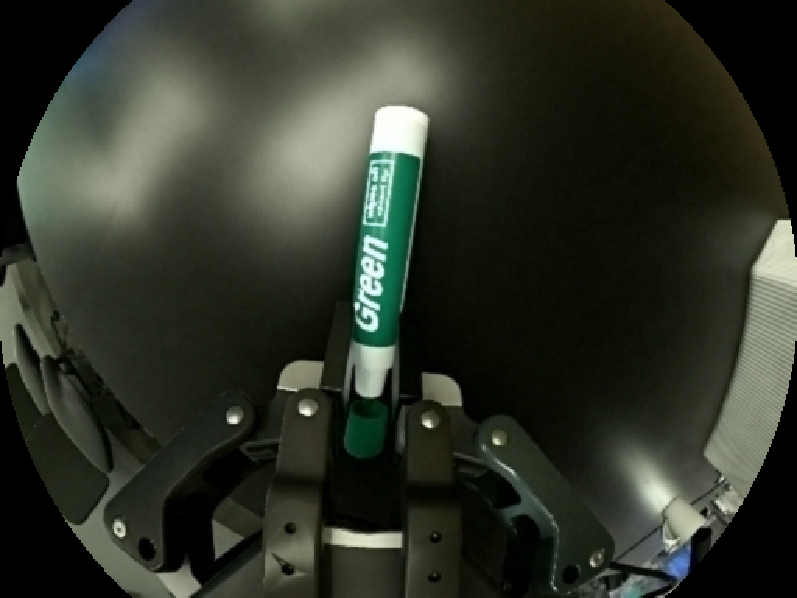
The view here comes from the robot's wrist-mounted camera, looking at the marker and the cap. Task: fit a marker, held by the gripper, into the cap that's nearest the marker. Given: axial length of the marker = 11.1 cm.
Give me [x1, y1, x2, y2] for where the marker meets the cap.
[280, 300, 440, 460]
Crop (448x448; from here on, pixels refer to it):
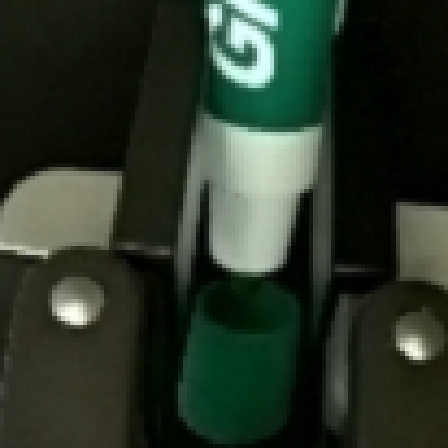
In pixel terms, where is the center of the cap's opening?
[248, 304]
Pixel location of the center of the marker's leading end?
[244, 292]
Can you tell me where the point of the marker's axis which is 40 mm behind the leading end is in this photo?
[270, 36]
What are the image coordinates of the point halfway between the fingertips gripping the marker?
[267, 58]
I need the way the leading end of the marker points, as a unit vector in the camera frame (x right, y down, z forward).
[-0.13, 0.96, 0.24]
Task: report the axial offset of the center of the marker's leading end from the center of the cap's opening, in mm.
3 mm
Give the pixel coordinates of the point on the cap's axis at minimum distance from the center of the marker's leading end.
[250, 290]
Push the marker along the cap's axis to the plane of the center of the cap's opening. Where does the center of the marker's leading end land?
[243, 306]
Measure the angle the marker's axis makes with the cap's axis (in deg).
1°
